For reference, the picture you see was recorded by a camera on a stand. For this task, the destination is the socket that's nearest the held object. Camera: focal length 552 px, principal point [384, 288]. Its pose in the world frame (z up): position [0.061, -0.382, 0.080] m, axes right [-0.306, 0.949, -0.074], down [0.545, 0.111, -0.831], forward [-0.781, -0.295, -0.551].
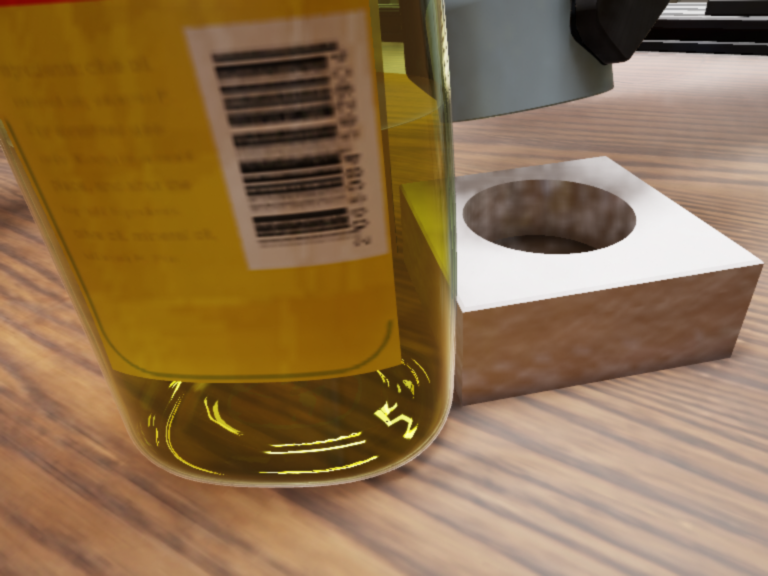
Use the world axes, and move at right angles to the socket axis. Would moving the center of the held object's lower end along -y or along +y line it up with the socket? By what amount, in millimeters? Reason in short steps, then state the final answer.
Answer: Move right ≈ 6.5 mm, along [-0.06, 1.00, 0.00]
Move farther from the camera ≈ 0.1 mm, along [-1.00, -0.06, 0.00]
y: 6.5 × 1.0 + 0.1 × -0.06 = 6.5 mm
Final answer: 6.5 mm +y

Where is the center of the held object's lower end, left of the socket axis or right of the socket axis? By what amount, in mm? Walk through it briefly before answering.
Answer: Leading end at [523, 105], socket at [546, 212]
Gap along the axis ≈ 23.6 mm
Pushed straight in, it lands at [516, 211]
Its miss has a component of 30.0 px left
Scale that way ≈ 4.6 px/mm
Offset = 30.0 / 4.6 = 6.5 mm
Final answer: 6.5 mm left

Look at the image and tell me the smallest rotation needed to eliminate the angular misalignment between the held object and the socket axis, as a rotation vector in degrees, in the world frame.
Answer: [-11, 11, 0]

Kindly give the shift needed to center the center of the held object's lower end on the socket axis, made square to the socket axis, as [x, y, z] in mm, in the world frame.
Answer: [-0.5, 6.5, 0.0]

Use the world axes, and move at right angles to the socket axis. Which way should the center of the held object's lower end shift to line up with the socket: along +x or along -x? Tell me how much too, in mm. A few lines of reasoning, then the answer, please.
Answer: Move right ≈ 6.5 mm, along [-0.06, 1.00, 0.00]
Move farther from the camera ≈ 0.1 mm, along [-1.00, -0.06, 0.00]
x: 6.5 × -0.06 + 0.1 × -1.0 = -0.5 mm
Final answer: 0.5 mm -x

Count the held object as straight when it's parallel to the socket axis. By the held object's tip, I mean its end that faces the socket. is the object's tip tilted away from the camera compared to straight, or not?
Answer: no

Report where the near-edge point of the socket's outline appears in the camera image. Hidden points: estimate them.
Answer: [545, 253]

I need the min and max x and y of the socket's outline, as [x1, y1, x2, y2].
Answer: [462, 179, 636, 254]

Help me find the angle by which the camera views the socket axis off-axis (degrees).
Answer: 64

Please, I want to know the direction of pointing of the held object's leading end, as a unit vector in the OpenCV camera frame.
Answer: [0.20, 0.92, 0.32]

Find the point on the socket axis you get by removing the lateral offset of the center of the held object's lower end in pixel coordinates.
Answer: [556, 105]

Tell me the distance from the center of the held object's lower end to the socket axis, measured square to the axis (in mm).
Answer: 6.5
